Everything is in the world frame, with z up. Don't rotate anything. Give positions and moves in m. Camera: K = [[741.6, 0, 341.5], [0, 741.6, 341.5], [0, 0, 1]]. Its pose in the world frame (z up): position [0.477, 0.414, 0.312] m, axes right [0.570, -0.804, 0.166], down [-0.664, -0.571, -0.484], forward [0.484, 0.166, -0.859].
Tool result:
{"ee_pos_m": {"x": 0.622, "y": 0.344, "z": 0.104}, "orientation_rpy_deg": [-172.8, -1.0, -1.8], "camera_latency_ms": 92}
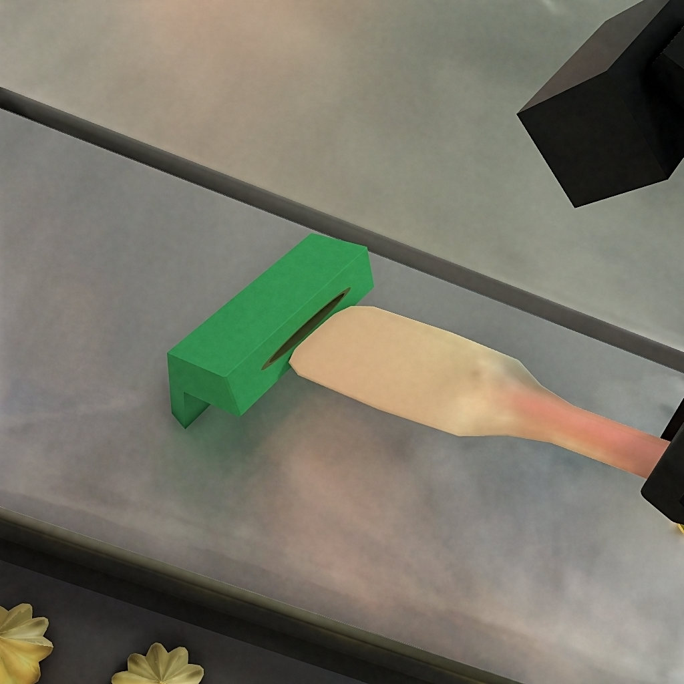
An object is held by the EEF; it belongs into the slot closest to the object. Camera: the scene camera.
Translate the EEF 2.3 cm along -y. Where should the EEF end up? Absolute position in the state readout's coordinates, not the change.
{"x": 0.622, "y": 0.321, "z": 0.104}
